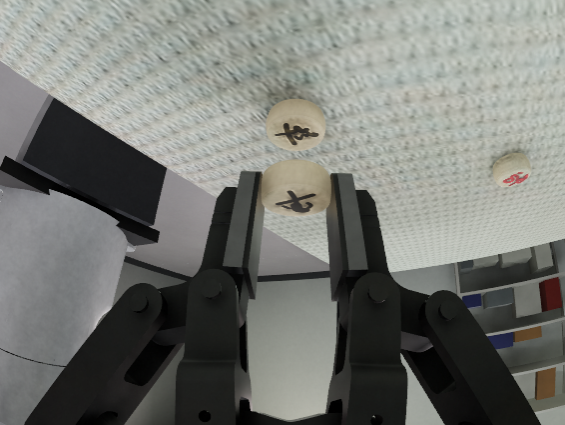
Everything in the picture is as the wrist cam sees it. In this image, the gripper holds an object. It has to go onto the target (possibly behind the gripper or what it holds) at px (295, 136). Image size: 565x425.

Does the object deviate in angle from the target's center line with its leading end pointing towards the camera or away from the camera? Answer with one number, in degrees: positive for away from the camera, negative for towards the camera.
+1.2
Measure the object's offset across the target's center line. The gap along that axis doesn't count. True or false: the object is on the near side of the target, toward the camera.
True
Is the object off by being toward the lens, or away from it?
Toward the lens, 6 mm.
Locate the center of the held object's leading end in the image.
[296, 176]
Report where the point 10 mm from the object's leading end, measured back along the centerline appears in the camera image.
[295, 201]
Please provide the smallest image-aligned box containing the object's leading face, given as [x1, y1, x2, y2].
[262, 157, 329, 192]
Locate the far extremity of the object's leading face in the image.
[295, 192]
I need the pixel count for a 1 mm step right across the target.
2.4
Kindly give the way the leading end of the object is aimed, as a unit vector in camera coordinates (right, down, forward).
[0.04, -0.88, 0.47]
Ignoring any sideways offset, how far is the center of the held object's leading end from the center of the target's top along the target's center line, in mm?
23 mm
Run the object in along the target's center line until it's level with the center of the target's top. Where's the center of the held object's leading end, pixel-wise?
[297, 126]
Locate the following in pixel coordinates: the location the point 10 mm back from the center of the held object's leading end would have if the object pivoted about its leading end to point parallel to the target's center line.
[295, 202]
